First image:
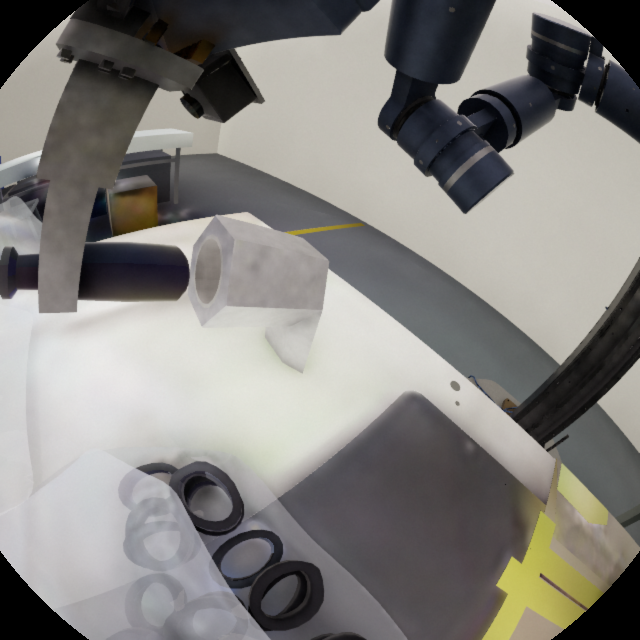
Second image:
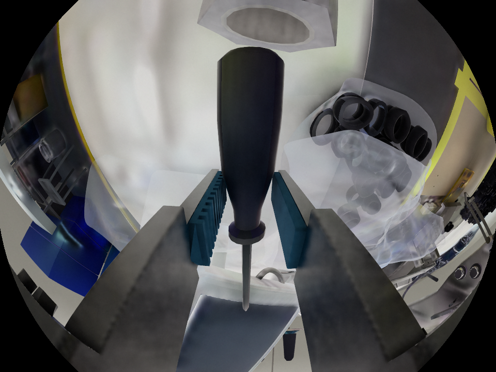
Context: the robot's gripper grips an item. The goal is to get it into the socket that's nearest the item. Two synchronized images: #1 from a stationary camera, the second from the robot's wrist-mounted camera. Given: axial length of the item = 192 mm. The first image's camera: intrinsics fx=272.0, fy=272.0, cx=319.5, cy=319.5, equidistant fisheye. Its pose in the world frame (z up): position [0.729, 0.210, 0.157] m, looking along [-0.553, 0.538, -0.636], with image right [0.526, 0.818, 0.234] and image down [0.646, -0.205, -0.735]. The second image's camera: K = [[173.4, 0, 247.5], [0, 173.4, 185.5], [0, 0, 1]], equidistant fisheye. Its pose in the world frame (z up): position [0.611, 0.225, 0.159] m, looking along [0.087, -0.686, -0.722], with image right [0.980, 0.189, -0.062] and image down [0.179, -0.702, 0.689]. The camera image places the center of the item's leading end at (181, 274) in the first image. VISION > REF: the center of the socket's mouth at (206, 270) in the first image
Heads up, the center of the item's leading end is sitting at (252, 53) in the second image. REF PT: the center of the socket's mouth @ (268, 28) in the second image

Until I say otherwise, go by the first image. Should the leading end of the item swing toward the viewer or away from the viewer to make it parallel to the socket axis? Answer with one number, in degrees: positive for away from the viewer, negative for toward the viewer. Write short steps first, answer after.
If it were straight, the item would be seen about 71° from end-on
It's seen about 65° from end-on
Its back end leans 71 - 65 = 6° toward the viewer, so its leading end points away from the viewer
Answer: -6

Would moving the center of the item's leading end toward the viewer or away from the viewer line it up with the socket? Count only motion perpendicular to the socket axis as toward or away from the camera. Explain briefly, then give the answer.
The first image: leading end at (181, 274), socket at (206, 270)
The second image: leading end at (252, 53), socket at (268, 28)
Let g be the gap along the axis, d the offset away from the first image's camera, and s the offset downward in the first image
s ≈ 3.0 mm
In the first image it looks 13.1 mm out along the axis: 0.91 g + 0.41 d = 13.1
In the second image it looks -5.1 mm across the axis (right is positive): -0.89 d + 0.46 s = -5.1
Solving: g = 11.1 mm, d = 7.3 mm
Answer: toward

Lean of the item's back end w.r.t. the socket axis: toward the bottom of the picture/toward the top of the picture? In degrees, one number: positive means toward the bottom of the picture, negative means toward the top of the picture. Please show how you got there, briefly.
Leading end at (181, 274)
50 mm back along its center line: (85, 272)
If it were straight, that would be at (85, 267)
The difference has a component of 5.4 px toward the bottom of the picture
At about 2.32 px/mm, that's 5.4 / 2.32 = 2.3 mm
Its back end leans asin(2.3 / 50) = 3° that way, so its leading end points toward the top of the picture
Answer: 3

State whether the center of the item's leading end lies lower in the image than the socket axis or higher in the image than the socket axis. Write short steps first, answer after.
Leading end at (181, 274), socket at (206, 270)
Gap along the axis ≈ 11.1 mm
Pushed straight in, it lands at (200, 275)
Its miss has a component of 5.8 px toward the bottom of the picture
Scale that way ≈ 1.94 px/mm
Offset = 5.8 / 1.94 = 3.0 mm
Answer: lower

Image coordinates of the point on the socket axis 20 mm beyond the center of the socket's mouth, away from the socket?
(170, 266)

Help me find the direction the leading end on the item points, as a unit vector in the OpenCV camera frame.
[0.58, -0.06, 0.81]

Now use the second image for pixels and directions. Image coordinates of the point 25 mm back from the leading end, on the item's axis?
(251, 108)

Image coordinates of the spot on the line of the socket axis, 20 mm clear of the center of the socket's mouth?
(262, 70)

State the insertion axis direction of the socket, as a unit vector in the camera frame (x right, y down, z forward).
[0.13, -0.90, -0.42]

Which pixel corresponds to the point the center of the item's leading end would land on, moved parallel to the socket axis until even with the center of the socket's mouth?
(255, 32)

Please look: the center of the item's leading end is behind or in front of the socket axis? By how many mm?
6.1 mm behind

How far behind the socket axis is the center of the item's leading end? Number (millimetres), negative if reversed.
6.1
